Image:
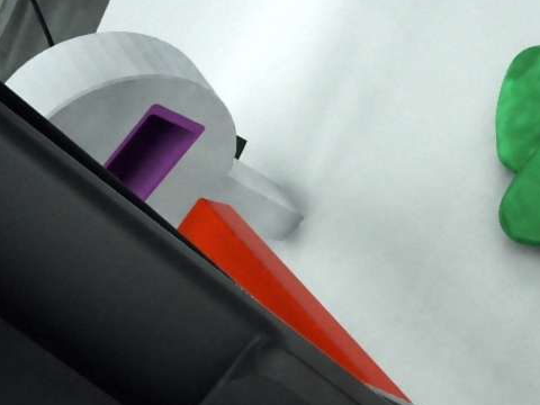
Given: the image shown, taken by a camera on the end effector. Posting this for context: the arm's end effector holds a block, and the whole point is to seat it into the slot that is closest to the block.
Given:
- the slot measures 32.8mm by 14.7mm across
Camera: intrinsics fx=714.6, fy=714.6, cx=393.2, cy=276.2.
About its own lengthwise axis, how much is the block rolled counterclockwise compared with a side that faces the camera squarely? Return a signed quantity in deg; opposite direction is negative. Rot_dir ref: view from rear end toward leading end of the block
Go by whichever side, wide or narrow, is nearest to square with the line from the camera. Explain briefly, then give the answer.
Across its leading end, its midline runs from (145, 294) to (215, 199)
Square to the camera, that would run from (127, 288) to (229, 209)
So it's rolled about 27° counterclockwise
Answer: 27

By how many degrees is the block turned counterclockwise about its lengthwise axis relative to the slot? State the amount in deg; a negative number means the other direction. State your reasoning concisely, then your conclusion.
Across its leading end, its midline runs from (145, 294) to (215, 199)
Matched to the slot, that would run from (144, 294) to (215, 199)
So it's rolled about 1° counterclockwise
Answer: 1

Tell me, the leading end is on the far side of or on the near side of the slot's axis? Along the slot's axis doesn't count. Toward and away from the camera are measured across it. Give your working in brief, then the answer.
Leading end at (179, 248), slot at (133, 173)
Gap along the axis ≈ 22.9 mm
Pushed straight in, it lands at (138, 183)
Its miss has a component of 10.7 px to the far side
Scale that way ≈ 2.91 px/mm
Offset = 10.7 / 2.91 = 3.7 mm
Answer: far side

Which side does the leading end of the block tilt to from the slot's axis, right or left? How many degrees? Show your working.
Leading end at (179, 248)
10 mm back along its center line: (203, 276)
If it were straight, that would be at (198, 278)
The difference has a component of 5.4 px right
At about 4.55 px/mm, that's 5.4 / 4.55 = 1.2 mm
Its rear end leans asin(1.2 / 10) = 7° that way, so its leading end points left
Answer: 7 degrees left
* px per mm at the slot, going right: 4.3
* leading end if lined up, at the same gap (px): (174, 239)
